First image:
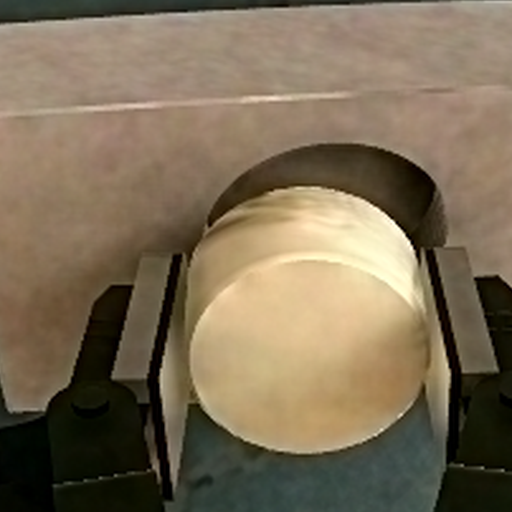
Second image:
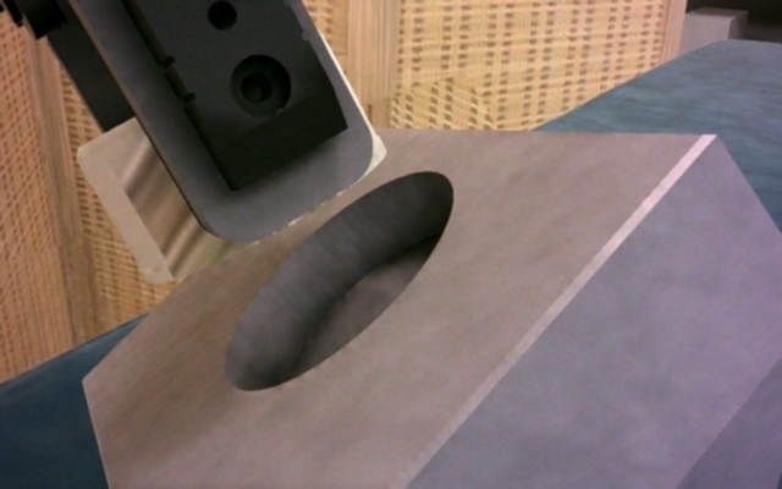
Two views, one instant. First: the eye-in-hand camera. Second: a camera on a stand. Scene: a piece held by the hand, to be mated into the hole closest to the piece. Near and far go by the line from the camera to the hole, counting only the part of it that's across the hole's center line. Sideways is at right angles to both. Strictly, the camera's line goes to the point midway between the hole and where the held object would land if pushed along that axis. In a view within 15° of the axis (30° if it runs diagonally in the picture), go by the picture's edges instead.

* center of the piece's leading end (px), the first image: (303, 291)
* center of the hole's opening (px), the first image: (327, 238)
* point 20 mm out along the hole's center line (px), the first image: (341, 324)
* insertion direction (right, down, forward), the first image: [-0.08, -0.69, 0.72]
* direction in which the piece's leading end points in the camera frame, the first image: [-0.01, -0.48, 0.87]
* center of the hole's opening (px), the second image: (334, 273)
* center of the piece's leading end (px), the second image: (267, 212)
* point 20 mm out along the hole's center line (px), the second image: (238, 172)
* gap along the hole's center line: 12.1 mm
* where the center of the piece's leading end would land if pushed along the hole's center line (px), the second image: (321, 269)
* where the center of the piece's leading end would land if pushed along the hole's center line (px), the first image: (296, 241)
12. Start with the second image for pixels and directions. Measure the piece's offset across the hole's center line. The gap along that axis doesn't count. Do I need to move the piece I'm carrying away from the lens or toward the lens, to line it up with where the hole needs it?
I need to move it toward the lens.
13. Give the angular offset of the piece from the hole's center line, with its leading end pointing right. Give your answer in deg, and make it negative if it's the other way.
-14
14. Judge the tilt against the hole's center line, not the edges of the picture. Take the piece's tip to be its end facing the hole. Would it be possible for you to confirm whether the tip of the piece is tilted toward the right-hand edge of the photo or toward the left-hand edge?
It is tilted toward the left-hand edge.
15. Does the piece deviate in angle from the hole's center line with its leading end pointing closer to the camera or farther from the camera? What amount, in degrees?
closer, 6°
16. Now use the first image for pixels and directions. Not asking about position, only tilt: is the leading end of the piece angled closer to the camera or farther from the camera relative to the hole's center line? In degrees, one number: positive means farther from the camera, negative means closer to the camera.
15
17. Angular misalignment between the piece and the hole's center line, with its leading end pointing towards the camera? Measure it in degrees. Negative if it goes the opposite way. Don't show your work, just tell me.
-15
